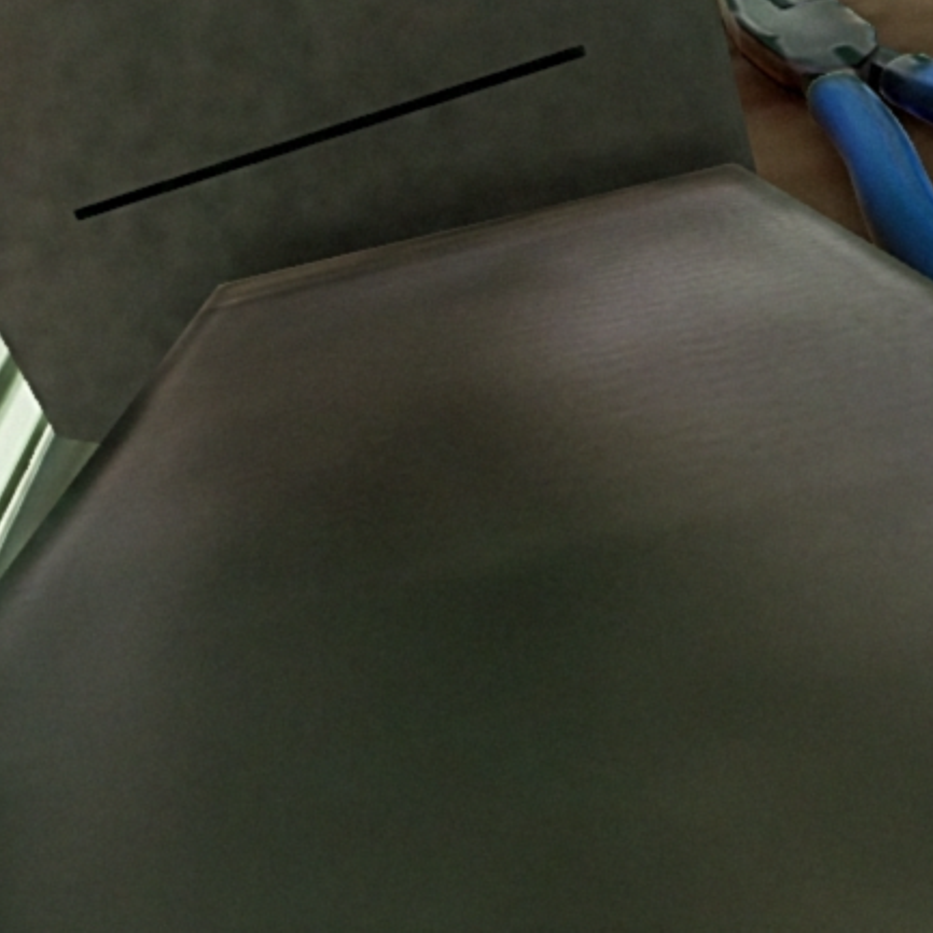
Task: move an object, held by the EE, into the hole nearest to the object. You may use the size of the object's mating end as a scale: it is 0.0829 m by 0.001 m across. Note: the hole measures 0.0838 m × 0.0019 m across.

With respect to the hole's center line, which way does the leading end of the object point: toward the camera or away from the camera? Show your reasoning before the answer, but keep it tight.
If it were straight, the object would be seen about 24° from end-on
It's seen about 17° from end-on
Its tail end leans 24 - 17 = 7° toward the camera, so its leading end points away from the camera
=> Away

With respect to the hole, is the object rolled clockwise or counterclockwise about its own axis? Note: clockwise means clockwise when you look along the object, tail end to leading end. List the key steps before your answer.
Across its leading end, its midline runs from (220, 287) to (733, 164)
Matched to the hole, that would run from (226, 307) to (728, 143)
So it's rolled about 5° clockwise
=> Clockwise

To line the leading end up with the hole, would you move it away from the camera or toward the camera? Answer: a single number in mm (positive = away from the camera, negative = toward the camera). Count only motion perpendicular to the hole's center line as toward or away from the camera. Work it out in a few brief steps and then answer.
Leading end at (475, 226), hole at (325, 134)
Gap along the axis ≈ 3.3 mm
Pushed straight in, it lands at (474, 217)
Its miss has a component of 65.0 px away from the camera
Scale that way ≈ 5.98 px/mm
Offset = 65.0 / 5.98 = 10.9 mm
=> -10.9

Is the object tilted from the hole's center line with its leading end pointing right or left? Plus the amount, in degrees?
Right, 2°

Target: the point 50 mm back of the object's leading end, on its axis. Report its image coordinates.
(501, 392)

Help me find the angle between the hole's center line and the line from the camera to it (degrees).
19°

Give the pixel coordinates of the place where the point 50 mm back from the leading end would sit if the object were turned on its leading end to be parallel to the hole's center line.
(508, 462)
